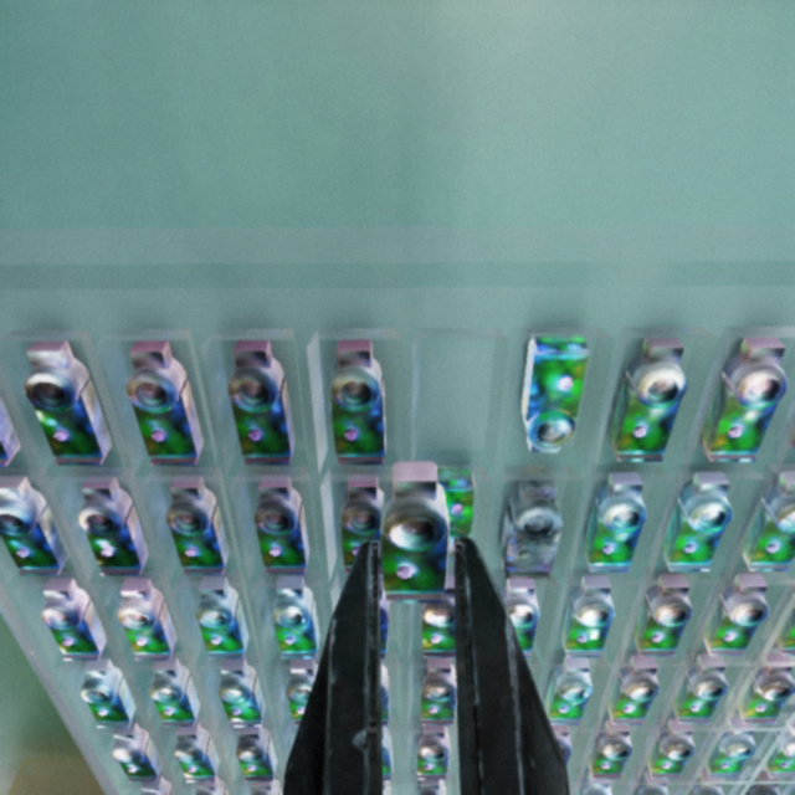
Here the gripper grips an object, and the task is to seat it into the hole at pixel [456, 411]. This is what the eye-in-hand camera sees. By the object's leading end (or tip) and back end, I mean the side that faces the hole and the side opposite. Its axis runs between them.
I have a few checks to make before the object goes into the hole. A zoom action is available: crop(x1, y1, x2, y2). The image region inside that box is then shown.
crop(130, 260, 520, 650)
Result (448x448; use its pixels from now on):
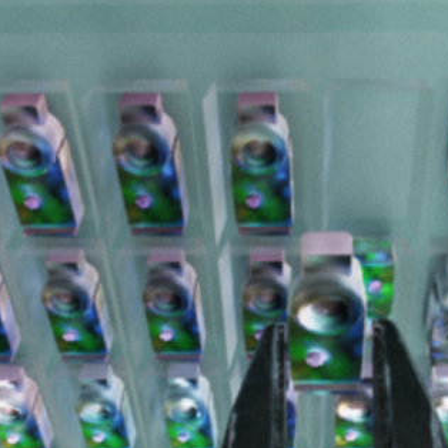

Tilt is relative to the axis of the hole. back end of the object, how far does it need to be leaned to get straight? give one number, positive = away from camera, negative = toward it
-2°

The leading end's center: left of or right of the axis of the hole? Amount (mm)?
left, 11.1 mm

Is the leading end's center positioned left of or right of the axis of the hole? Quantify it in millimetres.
left, 11.1 mm
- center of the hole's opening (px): (374, 174)
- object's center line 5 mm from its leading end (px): (326, 321)
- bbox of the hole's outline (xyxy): [322, 91, 435, 246]
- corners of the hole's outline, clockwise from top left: (324, 91), (435, 91), (417, 246), (322, 246)
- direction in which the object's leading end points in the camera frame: [-0.01, -0.62, 0.79]
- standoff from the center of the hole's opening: 35.2 mm
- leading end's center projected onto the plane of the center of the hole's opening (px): (321, 175)
